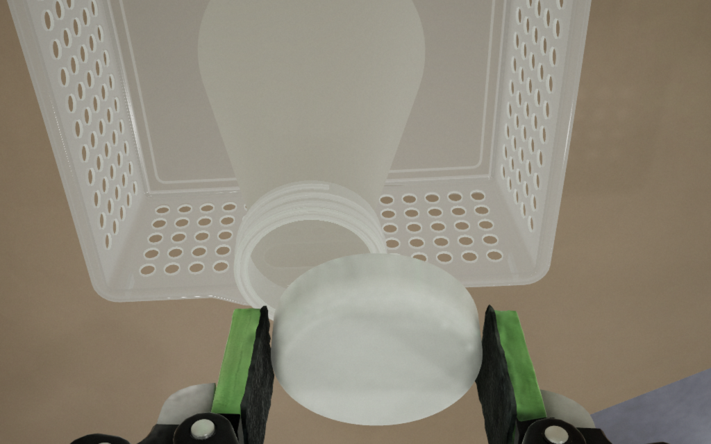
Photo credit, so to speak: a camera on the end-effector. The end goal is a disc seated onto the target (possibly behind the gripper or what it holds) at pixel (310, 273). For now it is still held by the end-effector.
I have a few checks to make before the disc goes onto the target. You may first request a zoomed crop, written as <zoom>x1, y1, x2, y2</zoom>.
<zoom>180, 4, 620, 444</zoom>
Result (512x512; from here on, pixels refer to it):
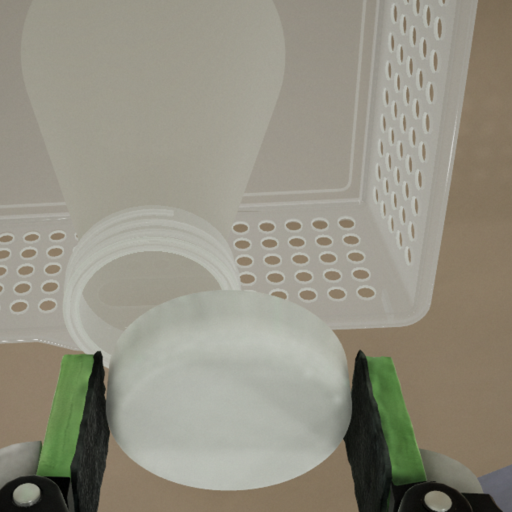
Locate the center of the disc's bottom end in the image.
[227, 372]
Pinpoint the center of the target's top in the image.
[152, 313]
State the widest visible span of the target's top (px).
181
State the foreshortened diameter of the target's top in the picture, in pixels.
140
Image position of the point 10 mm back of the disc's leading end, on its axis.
[228, 408]
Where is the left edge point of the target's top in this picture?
[61, 317]
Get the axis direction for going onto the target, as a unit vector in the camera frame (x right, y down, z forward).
[-0.04, -0.58, 0.81]
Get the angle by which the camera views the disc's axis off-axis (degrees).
49
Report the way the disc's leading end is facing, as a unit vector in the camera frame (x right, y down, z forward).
[0.01, -0.66, 0.75]
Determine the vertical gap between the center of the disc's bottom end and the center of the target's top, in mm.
29
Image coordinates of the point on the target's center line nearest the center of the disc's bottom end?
[152, 393]
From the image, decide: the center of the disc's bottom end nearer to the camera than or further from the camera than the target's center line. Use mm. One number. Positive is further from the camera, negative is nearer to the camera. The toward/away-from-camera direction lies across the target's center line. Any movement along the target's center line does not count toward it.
-5
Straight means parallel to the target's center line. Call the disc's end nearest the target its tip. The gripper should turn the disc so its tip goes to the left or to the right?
So the tip goes to the left.
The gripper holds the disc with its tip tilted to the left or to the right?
The tip is tilted to the right.
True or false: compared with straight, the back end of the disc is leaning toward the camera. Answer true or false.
false
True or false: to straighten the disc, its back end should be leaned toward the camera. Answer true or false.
true
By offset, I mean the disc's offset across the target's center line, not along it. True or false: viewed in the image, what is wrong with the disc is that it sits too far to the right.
True
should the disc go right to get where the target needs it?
no
